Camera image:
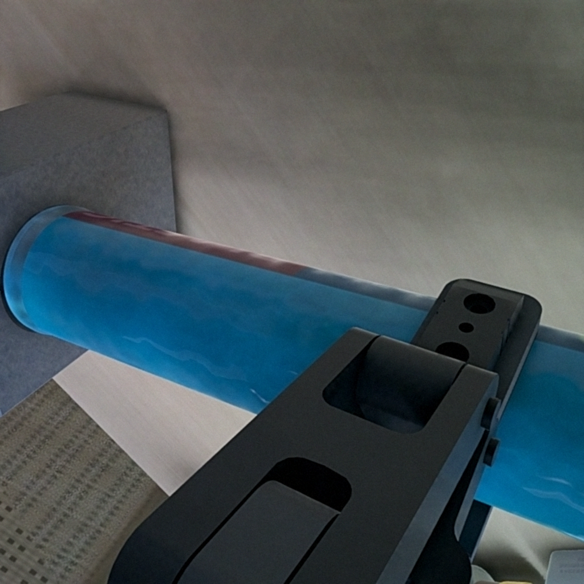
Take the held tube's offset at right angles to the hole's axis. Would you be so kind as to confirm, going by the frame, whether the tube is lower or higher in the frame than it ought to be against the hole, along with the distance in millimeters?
Higher, 1 mm
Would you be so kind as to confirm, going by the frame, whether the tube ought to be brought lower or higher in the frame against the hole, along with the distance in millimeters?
Lower, 1 mm
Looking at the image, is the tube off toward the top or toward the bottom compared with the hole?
It's off toward the top of the image.
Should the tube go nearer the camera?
No
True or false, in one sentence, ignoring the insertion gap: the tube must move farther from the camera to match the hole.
True, it must move farther from the camera.
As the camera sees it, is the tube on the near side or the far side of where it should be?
the near side
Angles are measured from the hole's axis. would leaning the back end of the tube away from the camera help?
yes
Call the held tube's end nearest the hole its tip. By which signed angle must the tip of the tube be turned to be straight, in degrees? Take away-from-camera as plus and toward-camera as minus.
-5.2°
